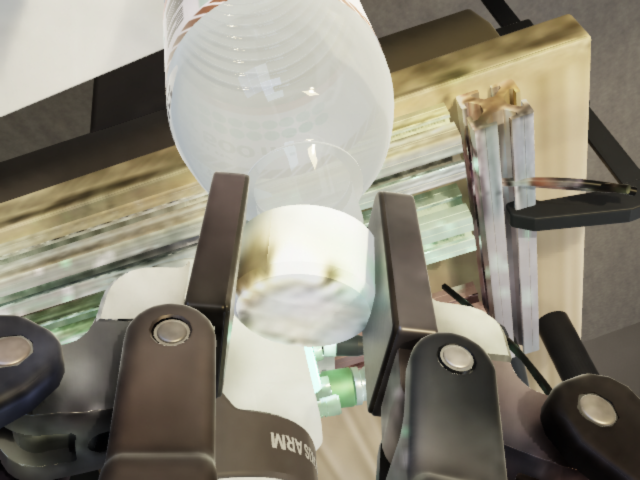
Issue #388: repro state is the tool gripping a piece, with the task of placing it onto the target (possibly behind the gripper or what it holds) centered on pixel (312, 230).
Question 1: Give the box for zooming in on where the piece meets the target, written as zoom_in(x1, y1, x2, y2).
zoom_in(110, 0, 500, 390)
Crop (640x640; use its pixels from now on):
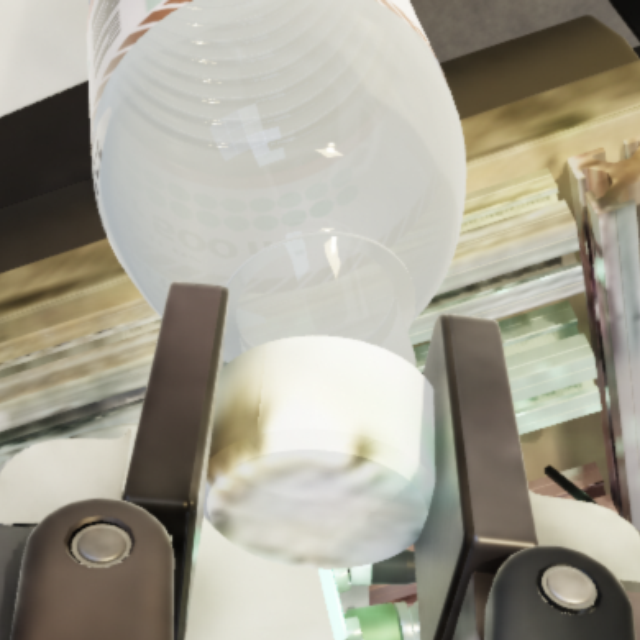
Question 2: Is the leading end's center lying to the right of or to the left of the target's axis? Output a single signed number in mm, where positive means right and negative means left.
-2.2
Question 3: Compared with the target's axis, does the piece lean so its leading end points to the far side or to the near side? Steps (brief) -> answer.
If it were straight, the piece would be seen about 48° from end-on
It's seen about 52° from end-on
Its rear end leans 52 - 48 = 4° to the far side, so its leading end points to the near side
So: near side
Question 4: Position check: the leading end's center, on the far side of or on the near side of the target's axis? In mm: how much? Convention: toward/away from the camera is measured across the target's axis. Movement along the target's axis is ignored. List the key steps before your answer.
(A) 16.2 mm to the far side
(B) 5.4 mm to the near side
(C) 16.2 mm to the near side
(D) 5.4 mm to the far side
Leading end at (323, 412), target at (333, 377)
Gap along the axis ≈ 20.5 mm
Pushed straight on, it lands at (297, 298)
Its miss has a component of 85.6 px to the near side
Scale that way ≈ 5.29 px/mm
Offset = 85.6 / 5.29 = 16.2 mm
So: C
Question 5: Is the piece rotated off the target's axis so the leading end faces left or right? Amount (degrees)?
right, 13°
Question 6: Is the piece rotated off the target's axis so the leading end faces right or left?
right
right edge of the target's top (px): (416, 357)
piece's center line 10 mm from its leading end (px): (319, 483)
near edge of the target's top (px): (318, 316)
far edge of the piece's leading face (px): (341, 477)
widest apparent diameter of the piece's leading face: 231 px
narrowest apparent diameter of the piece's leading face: 142 px
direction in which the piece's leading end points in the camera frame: [0.04, -0.78, 0.62]
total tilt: 14°
